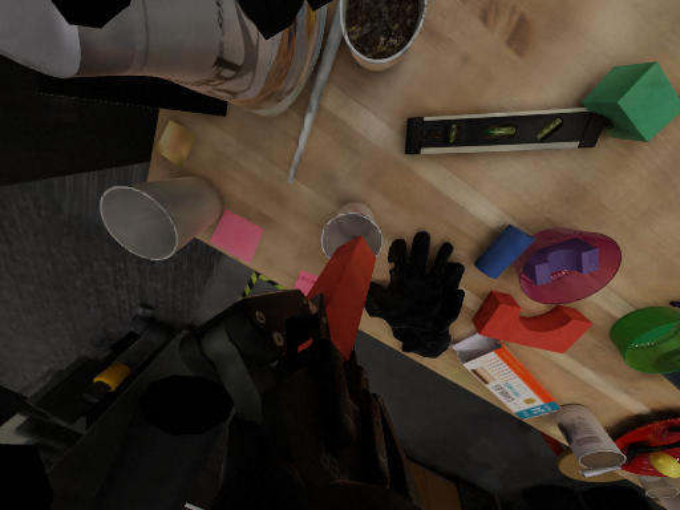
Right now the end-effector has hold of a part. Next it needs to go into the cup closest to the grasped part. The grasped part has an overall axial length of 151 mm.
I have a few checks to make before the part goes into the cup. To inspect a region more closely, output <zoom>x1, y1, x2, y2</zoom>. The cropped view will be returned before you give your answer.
<zoom>280, 200, 440, 360</zoom>
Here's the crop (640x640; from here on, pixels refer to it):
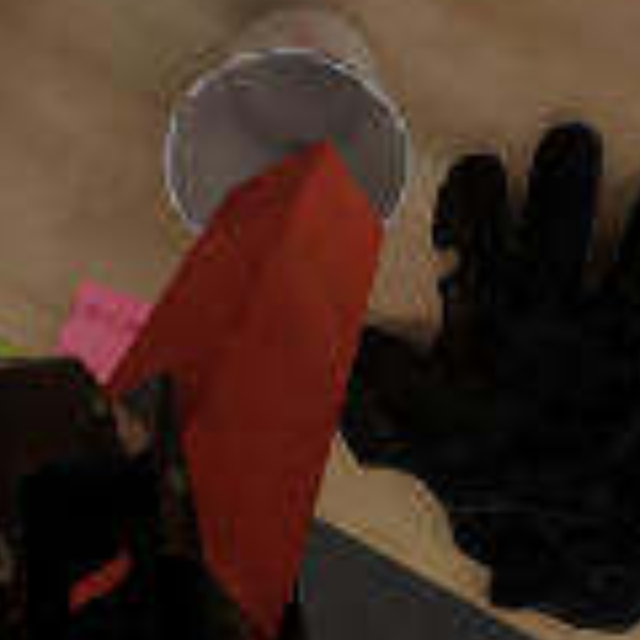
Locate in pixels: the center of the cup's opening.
(285, 169)
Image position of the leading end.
(307, 210)
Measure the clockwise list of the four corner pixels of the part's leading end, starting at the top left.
(227, 189), (327, 135), (388, 231), (288, 277)
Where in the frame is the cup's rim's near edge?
(301, 57)
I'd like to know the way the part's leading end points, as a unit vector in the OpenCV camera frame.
[0.25, -0.44, 0.86]
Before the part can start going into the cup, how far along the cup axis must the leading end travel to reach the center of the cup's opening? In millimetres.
Unclear from this far: probably 3 to 33 mm. A closer look would settle it.
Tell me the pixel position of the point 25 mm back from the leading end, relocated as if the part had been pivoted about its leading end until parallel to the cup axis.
(301, 251)
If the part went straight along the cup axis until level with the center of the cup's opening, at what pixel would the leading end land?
(309, 187)
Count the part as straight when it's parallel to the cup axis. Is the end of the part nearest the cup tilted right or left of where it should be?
right
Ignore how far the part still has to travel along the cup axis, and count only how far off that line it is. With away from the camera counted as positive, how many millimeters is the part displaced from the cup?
4.9 mm
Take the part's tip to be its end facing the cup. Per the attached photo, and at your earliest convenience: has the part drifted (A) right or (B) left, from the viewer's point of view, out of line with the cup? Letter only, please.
A
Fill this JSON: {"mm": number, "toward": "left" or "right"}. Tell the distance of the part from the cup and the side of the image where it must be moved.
{"mm": 8.5, "toward": "left"}
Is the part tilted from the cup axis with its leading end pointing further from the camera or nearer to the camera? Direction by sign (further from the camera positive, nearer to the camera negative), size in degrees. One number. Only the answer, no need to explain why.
0
